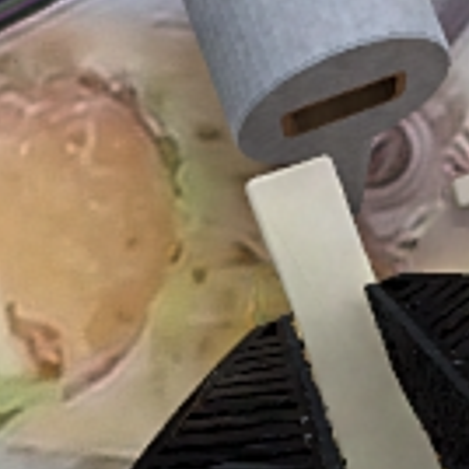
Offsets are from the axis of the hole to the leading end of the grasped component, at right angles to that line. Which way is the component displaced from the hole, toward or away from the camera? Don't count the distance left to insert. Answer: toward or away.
toward
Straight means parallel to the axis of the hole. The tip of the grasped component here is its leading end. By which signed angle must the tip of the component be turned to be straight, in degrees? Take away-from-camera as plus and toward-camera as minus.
+17.2°
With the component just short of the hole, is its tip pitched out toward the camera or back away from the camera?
Out toward the camera
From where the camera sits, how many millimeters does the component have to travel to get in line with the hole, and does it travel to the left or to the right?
9.8 mm, to the right
